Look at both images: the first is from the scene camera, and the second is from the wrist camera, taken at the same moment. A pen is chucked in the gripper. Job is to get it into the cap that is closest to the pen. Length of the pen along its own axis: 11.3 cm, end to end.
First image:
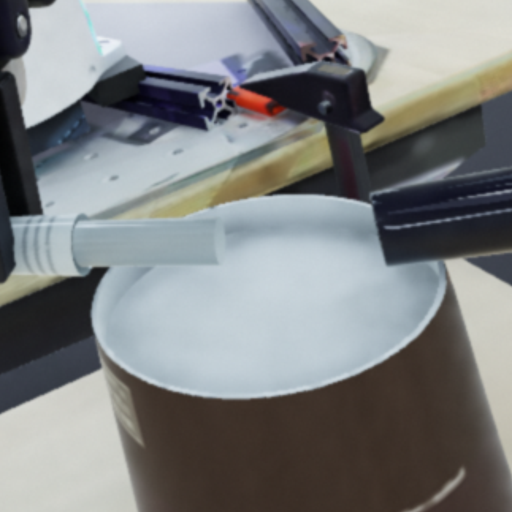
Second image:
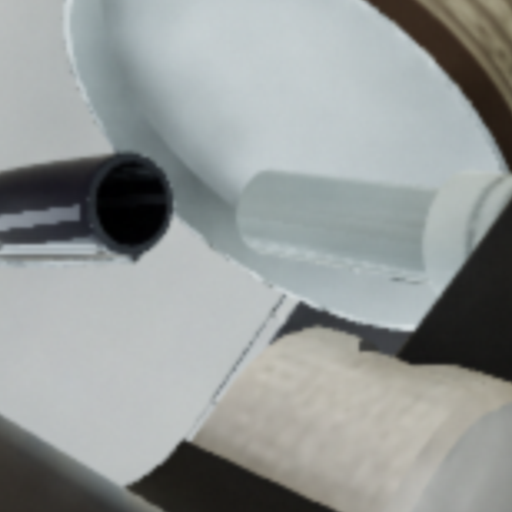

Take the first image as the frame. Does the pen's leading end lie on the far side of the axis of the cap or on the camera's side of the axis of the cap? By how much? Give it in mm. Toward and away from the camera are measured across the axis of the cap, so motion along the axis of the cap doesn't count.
0.0 mm

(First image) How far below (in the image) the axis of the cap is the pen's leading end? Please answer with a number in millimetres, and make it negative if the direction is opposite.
-2.2

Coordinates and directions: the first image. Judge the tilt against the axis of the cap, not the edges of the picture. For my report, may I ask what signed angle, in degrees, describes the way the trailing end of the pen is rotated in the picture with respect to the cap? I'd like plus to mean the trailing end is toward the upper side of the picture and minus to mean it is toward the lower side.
+8°

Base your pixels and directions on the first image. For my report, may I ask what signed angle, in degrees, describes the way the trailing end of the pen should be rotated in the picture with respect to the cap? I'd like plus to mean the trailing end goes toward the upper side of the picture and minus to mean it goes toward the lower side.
-8°

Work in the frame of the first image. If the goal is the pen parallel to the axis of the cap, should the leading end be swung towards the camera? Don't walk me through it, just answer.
no
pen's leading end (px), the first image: [220, 240]
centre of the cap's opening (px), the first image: [377, 229]
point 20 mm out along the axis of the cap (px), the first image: [253, 248]
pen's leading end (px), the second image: [268, 210]
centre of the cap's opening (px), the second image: [132, 203]
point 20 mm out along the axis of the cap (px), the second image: [238, 193]
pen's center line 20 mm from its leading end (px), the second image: [410, 231]
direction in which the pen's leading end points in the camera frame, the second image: [-0.77, -0.02, 0.64]
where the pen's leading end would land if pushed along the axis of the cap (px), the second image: [129, 221]
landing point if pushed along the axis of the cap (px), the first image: [374, 216]
